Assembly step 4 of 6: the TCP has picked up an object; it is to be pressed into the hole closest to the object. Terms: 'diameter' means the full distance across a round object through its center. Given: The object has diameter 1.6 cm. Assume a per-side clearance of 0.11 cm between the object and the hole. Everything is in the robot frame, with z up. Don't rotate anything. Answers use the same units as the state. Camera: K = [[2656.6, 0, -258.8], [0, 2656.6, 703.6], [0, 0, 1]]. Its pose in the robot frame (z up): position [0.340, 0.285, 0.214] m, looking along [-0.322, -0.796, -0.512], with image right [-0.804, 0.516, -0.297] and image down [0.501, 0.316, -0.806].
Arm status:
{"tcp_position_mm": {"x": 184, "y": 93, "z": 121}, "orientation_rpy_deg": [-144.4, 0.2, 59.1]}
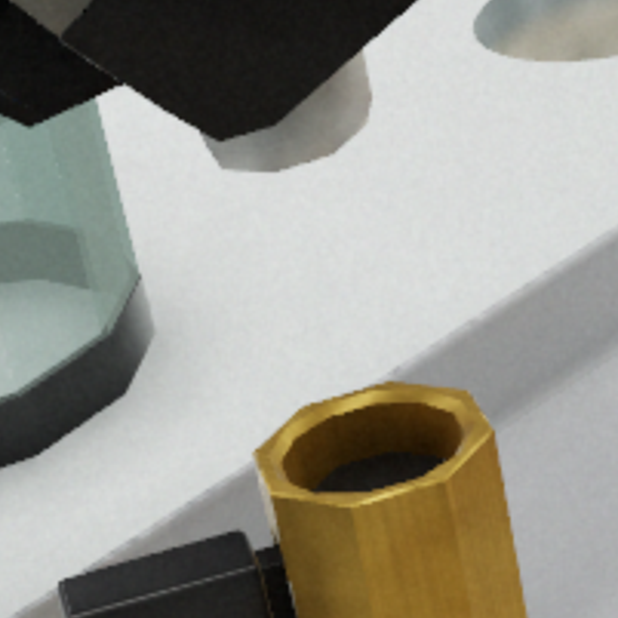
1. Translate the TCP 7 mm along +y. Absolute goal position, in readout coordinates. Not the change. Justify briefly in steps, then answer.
Now at {"x": 184, "y": 93, "z": 121}
Move by {"x": 0, "y": 7, "z": 0}
x: 184 + 0 = 184
y: 93 + 7 = 100
z: 121 + 0 = 121
So: {"x": 184, "y": 100, "z": 121}
